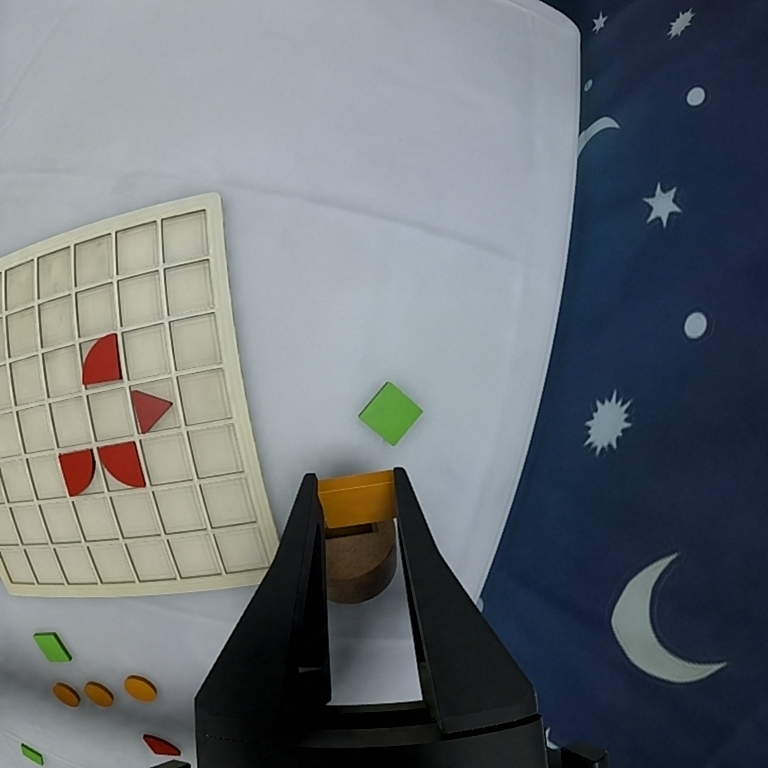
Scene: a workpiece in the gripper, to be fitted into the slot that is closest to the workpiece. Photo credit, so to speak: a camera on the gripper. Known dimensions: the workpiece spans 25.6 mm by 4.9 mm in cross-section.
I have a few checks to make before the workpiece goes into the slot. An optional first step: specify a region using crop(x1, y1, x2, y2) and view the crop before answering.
crop(260, 420, 470, 630)
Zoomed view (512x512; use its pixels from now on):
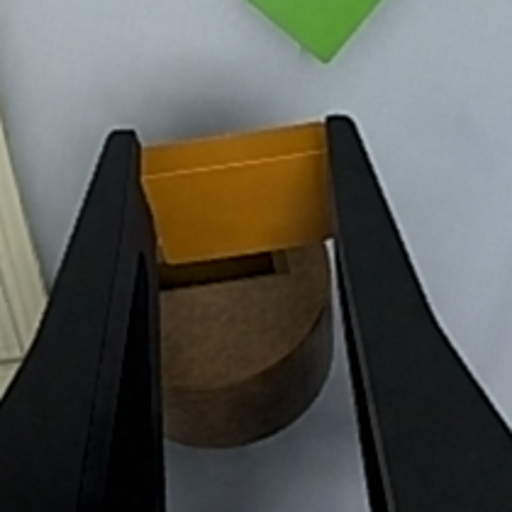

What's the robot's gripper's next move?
Tilt the workpiece's tail end 6° to the far side, pivoting on its leading end. Move the workpiece 9 mm left and 13 mm to the far side. Then push it straight in.

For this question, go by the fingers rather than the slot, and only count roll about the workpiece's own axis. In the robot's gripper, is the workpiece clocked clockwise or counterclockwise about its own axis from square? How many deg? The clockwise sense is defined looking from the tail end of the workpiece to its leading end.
counterclockwise, 5°

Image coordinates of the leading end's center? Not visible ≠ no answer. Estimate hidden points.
(249, 239)

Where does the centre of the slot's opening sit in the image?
(200, 271)

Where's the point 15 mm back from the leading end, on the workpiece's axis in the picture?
(240, 190)

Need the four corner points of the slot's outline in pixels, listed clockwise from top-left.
(127, 268), (270, 247), (275, 273), (129, 295)

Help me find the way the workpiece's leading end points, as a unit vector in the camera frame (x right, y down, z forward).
[0.04, 0.73, 0.69]

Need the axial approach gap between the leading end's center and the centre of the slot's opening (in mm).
27 mm

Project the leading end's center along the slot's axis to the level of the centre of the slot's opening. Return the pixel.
(262, 321)

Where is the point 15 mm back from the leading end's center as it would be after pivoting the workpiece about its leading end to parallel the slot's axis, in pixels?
(240, 181)

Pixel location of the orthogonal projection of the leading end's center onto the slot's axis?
(180, 185)
